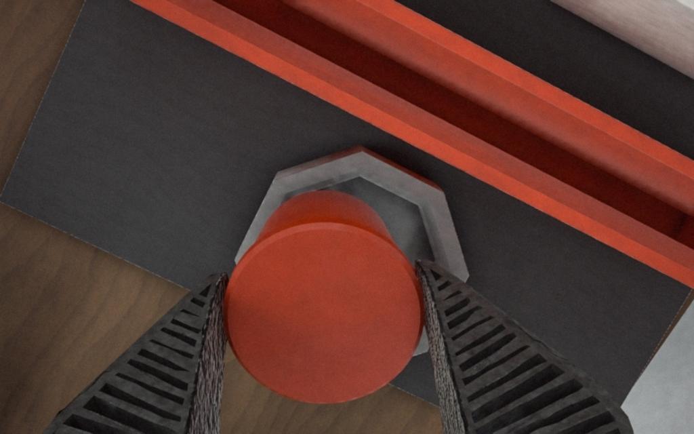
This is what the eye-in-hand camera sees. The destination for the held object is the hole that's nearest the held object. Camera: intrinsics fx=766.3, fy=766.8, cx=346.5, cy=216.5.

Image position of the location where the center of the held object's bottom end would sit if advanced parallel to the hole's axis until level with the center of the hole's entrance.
(324, 248)
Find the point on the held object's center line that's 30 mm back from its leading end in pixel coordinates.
(324, 310)
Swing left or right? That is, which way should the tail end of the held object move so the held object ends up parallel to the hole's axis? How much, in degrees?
Right, 1°
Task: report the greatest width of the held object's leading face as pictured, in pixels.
135 px
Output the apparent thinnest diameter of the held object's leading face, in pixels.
125 px
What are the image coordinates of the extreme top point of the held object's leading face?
(324, 189)
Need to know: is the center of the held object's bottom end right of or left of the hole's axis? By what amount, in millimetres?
Left, 7 mm
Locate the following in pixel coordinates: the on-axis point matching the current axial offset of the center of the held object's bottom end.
(353, 273)
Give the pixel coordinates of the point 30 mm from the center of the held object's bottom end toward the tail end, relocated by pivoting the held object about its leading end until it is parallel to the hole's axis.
(325, 289)
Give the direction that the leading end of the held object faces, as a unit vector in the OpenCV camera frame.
[-0.02, -0.34, 0.94]
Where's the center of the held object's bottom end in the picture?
(324, 253)
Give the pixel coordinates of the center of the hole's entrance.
(352, 267)
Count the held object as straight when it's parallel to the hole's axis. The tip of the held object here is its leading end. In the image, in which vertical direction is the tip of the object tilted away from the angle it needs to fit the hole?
Up
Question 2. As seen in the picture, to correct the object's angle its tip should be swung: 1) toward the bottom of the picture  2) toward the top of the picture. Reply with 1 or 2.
1
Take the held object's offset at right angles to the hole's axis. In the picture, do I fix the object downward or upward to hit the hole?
Fix it downward in the picture.
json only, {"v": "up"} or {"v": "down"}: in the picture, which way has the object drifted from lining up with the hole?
{"v": "up"}
